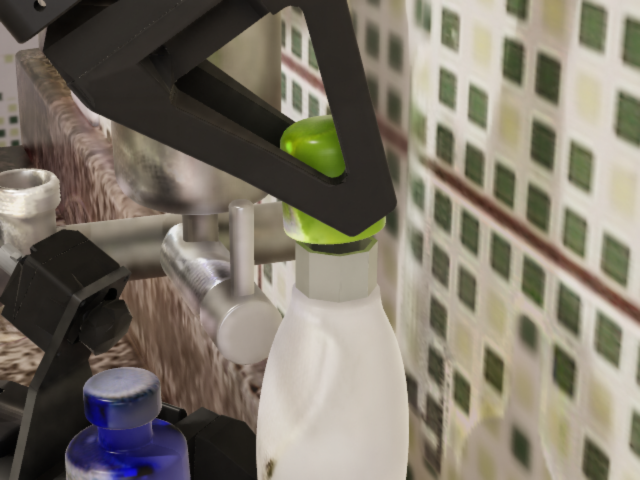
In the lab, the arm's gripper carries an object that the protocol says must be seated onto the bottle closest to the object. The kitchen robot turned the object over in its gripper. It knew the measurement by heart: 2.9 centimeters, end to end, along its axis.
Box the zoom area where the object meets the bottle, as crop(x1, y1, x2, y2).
crop(240, 100, 460, 320)
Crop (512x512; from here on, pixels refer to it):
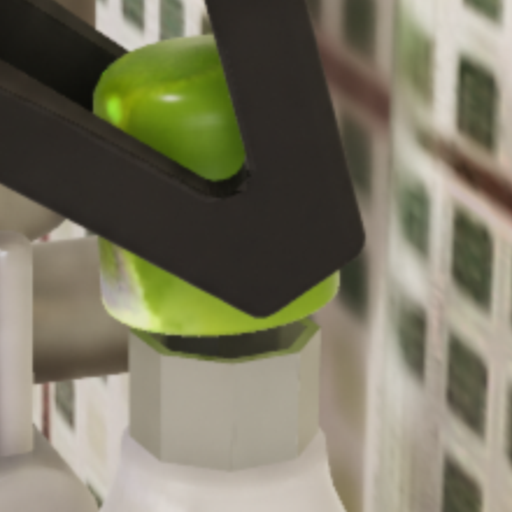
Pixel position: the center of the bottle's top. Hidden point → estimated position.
x=225, y=327
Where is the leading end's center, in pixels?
x=220, y=296
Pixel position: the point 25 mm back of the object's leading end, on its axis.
x=207, y=80
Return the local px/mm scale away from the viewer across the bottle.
3.3
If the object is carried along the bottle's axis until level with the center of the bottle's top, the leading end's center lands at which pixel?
x=220, y=322
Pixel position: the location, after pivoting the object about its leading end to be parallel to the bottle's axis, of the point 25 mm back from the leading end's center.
x=223, y=80
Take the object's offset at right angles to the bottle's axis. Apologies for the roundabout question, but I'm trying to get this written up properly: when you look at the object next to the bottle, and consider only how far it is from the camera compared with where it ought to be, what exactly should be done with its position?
Move it closer to the camera
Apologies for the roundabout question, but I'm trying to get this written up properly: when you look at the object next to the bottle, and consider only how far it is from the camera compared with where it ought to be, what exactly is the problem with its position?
It's too far from the camera
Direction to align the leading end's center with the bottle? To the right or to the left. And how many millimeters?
Right, 0.5 mm
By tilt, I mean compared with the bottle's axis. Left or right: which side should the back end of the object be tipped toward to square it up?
Right
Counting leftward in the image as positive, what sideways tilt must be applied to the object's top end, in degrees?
-4°
